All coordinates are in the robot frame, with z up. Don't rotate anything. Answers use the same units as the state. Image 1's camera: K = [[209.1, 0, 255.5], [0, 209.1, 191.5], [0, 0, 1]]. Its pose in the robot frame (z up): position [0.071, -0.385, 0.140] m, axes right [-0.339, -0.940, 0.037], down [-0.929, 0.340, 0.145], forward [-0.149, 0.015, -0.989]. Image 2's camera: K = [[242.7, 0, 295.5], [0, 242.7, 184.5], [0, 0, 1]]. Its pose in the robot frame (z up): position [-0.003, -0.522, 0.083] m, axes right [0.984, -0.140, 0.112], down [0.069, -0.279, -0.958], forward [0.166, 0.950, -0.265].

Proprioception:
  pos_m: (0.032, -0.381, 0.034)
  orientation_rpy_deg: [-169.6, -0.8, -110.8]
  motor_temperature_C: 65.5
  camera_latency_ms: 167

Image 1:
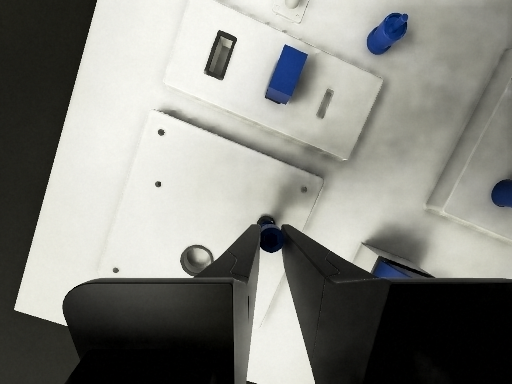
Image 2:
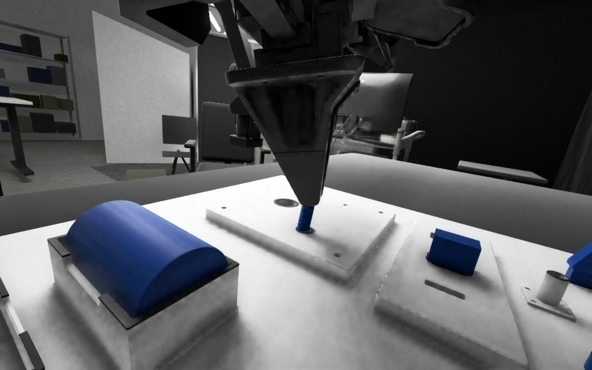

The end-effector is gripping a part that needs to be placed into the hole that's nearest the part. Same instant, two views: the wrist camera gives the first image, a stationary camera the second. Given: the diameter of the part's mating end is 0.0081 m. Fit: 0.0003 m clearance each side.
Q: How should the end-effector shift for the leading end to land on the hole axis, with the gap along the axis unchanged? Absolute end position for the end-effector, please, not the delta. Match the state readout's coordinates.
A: (0.033, -0.381, 0.034)
